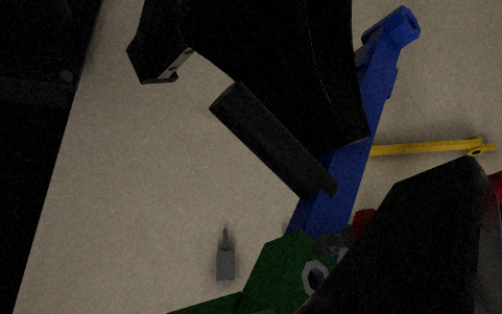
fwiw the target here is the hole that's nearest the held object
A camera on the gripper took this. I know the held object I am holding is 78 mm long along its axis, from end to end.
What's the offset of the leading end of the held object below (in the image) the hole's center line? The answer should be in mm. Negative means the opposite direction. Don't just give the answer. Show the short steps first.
Leading end at [315, 249], hole at [316, 280]
Gap along the axis ≈ 3.0 mm
Pushed straight in, it lands at [307, 251]
Its miss has a component of 29.5 px up in the image
Scale that way ≈ 3.6 px/mm
Offset = 29.5 / 3.6 = 8.2 mm
=> -8.2
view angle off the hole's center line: 47°
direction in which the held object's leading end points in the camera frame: [-0.72, 0.33, 0.61]
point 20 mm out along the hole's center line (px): [372, 265]
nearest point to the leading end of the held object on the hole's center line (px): [324, 278]
